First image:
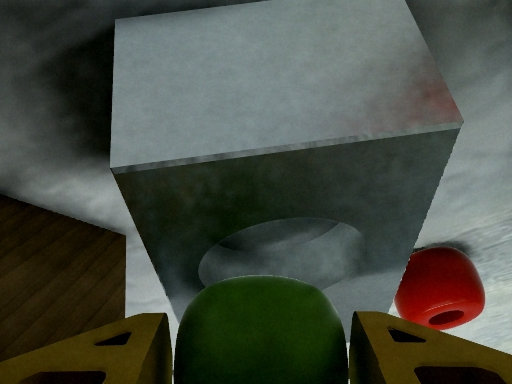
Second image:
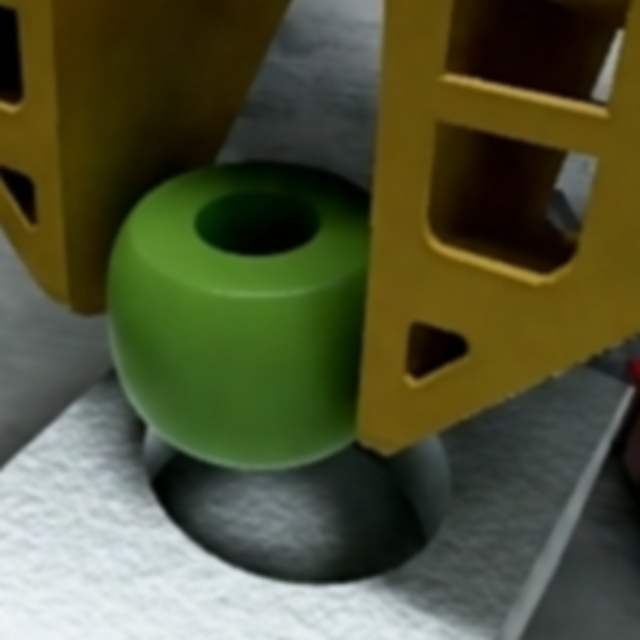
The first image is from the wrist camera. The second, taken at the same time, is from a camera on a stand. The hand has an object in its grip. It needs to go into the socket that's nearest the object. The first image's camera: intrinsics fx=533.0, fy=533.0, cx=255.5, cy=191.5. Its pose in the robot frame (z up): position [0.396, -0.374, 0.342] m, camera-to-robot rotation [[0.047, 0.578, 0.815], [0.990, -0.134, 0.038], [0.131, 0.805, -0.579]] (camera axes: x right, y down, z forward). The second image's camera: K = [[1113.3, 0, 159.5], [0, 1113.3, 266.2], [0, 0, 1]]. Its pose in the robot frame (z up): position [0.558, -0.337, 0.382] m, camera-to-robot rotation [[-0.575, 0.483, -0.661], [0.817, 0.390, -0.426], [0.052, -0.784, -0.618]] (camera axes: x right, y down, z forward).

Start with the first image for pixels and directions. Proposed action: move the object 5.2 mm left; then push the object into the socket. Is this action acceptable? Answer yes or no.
No. That move goes the wrong way. Tilt the object's back end 7.6° right, pivoting on its leading end. Move the object 5.2 mm right. Then guide it straight in.
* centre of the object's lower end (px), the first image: (260, 304)
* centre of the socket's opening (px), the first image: (283, 264)
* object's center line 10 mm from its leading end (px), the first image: (260, 360)
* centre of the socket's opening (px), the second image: (296, 456)
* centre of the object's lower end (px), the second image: (258, 388)
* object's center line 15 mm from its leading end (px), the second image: (257, 263)
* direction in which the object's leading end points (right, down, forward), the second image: [0.06, 0.83, 0.56]
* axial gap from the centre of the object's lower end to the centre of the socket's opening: 6.9 mm
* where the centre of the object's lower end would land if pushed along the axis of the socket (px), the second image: (251, 435)
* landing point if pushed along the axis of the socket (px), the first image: (255, 269)
